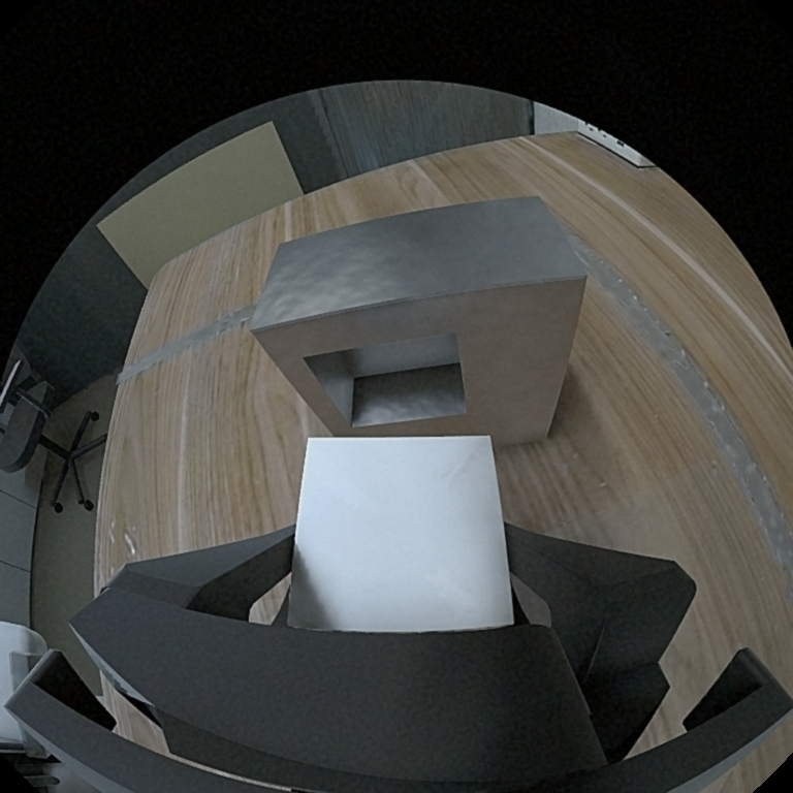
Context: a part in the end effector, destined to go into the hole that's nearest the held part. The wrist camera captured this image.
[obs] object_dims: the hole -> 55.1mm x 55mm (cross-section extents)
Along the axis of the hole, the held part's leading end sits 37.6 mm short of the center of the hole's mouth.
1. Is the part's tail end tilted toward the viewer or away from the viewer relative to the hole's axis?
toward

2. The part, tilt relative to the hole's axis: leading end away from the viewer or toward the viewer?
away

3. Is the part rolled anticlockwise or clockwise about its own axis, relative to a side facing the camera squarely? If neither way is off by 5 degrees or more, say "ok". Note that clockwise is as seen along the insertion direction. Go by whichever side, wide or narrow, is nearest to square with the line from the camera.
ok

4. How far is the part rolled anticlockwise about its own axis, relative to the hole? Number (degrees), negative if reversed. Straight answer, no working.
-12

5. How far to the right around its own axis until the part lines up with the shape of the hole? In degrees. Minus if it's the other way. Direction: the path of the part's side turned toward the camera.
-12

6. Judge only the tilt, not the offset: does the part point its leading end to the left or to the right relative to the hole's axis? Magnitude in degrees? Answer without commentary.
1 degree right

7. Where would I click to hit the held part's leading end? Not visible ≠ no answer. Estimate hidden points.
(399, 476)

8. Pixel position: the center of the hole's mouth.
(394, 388)

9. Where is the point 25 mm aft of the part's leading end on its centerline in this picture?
(400, 546)

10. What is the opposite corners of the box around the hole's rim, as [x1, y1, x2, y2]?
[302, 332, 467, 427]

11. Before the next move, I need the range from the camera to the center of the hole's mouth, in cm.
14.6 cm

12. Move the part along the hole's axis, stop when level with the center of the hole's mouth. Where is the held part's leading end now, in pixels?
(398, 386)
